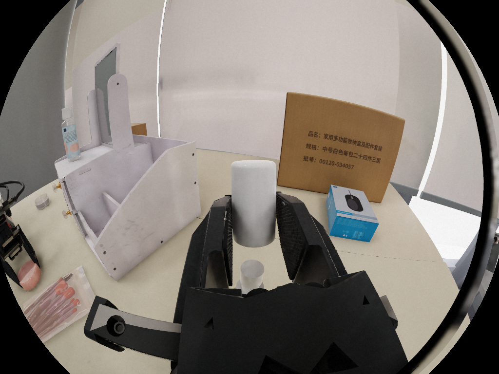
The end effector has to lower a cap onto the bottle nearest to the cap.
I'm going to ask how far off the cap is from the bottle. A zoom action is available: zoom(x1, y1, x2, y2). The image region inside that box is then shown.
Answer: zoom(150, 140, 350, 340)
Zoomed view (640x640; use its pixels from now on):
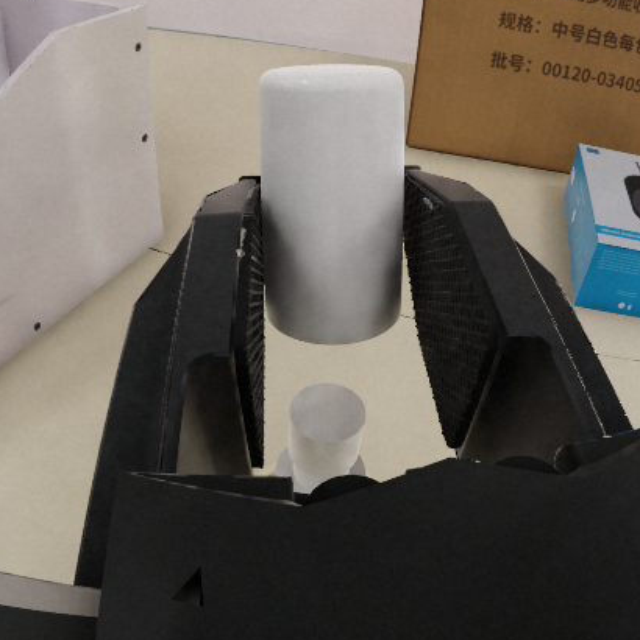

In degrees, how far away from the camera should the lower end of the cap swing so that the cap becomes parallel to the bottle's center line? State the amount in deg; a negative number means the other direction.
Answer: 14

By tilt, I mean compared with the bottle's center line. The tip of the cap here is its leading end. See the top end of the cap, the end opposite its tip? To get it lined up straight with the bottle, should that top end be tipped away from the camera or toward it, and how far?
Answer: Toward the camera, 14 degrees.

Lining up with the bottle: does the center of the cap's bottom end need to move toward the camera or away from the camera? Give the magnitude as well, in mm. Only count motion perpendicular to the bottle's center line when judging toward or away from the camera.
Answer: toward, 9 mm

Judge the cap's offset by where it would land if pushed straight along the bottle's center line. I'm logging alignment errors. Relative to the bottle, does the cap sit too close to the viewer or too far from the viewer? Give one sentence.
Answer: It sits too far from the viewer.

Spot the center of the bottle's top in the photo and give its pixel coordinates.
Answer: (328, 409)

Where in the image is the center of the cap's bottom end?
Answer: (333, 310)

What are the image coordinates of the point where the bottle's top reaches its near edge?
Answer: (324, 440)

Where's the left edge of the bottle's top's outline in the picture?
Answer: (289, 404)

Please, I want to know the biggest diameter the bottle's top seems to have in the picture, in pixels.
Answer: 77 px

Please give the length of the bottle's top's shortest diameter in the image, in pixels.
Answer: 60 px

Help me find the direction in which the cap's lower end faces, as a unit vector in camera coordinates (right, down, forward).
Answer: [0.02, 0.98, 0.22]

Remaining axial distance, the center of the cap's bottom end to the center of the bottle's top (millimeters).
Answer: 18 mm

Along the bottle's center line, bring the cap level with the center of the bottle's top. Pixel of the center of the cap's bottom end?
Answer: (327, 373)
